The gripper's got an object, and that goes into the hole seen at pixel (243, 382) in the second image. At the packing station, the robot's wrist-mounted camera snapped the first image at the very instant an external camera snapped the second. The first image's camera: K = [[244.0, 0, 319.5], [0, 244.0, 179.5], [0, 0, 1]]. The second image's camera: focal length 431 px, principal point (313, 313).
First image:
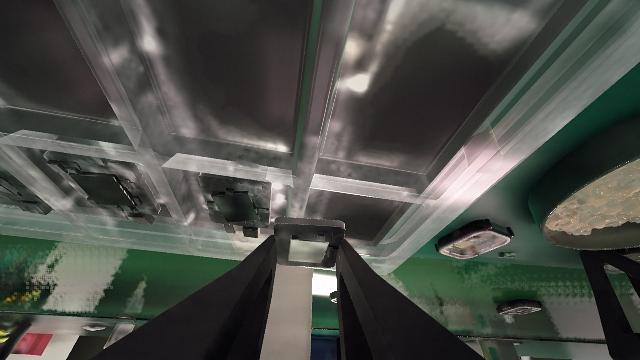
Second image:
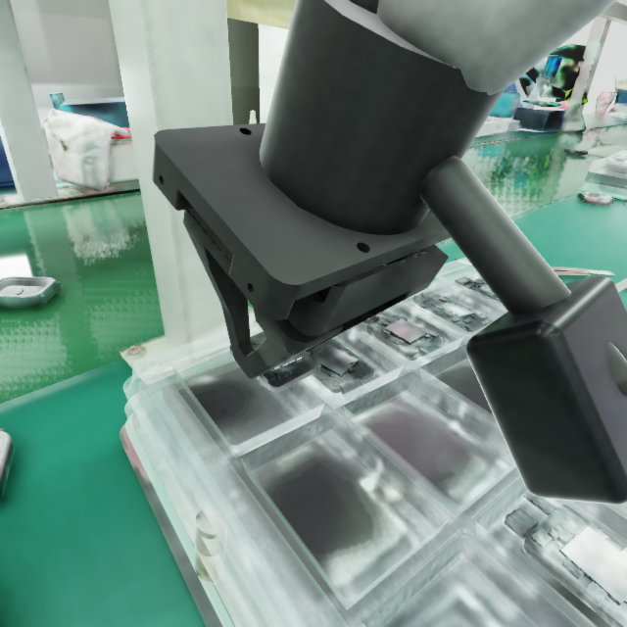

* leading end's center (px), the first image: (307, 242)
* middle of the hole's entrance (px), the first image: (347, 236)
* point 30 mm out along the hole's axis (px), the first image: (350, 306)
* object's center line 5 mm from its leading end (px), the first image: (307, 252)
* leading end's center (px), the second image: (274, 360)
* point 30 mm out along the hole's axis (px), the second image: (241, 327)
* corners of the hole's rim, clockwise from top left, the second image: (170, 363), (252, 336), (324, 402), (231, 446)
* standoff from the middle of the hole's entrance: 4 mm
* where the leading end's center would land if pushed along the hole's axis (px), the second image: (274, 366)
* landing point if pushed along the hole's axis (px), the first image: (308, 234)
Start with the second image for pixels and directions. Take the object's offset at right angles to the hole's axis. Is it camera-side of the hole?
No.
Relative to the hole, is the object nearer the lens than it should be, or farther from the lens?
Farther
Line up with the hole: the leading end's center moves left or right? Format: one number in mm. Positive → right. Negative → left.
-15
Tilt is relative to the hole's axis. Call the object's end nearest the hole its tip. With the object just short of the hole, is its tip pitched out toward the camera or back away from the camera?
Back away from the camera
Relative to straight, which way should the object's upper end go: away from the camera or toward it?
Its upper end should go away from the camera.
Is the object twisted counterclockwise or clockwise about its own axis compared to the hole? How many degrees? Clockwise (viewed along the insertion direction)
counterclockwise, 6 deg
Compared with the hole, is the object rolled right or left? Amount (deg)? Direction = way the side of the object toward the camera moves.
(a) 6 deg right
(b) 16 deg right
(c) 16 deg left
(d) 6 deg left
a
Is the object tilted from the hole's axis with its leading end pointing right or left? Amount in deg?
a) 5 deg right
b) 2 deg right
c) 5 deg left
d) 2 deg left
d
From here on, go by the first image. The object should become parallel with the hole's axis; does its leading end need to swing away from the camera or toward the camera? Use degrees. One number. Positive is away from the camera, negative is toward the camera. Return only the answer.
-4
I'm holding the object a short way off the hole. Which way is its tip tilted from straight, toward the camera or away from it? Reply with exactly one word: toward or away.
away
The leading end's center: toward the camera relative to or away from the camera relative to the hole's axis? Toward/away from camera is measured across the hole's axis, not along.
toward
